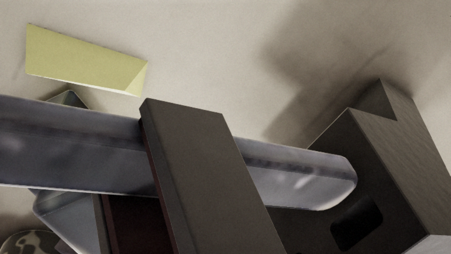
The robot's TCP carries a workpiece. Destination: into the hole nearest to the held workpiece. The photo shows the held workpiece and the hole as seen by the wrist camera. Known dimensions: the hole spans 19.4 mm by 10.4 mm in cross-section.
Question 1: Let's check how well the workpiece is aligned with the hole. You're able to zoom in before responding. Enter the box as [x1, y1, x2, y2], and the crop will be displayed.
[190, 14, 430, 254]
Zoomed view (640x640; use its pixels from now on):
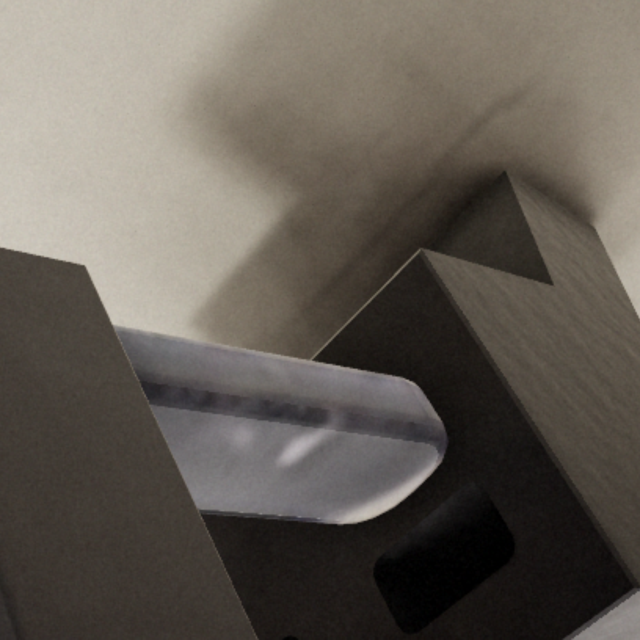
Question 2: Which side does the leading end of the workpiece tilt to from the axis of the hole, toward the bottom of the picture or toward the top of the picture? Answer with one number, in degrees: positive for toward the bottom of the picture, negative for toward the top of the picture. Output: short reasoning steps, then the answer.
Leading end at [408, 456]
30 mm back along its center line: [219, 432]
If it were straight, that would be at [222, 431]
The difference has a component of 1.1 px toward the bottom of the picture
At about 9.78 px/mm, that's 1.1 / 9.78 = 0.1 mm
Its rear end leans asin(0.1 / 30) = 0° that way
Final answer: 0
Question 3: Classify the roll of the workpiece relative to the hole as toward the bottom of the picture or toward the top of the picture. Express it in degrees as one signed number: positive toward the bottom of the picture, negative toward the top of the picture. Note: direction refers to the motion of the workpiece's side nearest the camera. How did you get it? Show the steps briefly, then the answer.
Across its leading end, its midline runs from [390, 427] to [426, 486]
Matched to the hole, that would run from [391, 426] to [425, 487]
So it's rolled about 2° toward the top of the picture
Final answer: -2
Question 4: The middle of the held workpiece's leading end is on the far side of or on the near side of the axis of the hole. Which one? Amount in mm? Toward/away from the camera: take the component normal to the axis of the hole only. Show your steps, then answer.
Leading end at [408, 456], hole at [440, 559]
Gap along the axis ≈ 6.1 mm
Pushed straight in, it lands at [440, 460]
Its miss has a component of 6.8 px to the far side
Scale that way ≈ 7.02 px/mm
Offset = 6.8 / 7.02 = 1.0 mm
Final answer: 1.0 mm to the far side
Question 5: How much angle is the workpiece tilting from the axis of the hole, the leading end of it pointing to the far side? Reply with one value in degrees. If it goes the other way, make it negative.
-1
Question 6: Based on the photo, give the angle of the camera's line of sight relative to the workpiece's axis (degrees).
39
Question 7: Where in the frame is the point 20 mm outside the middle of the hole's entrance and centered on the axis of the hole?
[326, 552]
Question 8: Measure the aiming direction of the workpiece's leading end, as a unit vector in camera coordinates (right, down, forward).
[0.78, 0.15, 0.60]
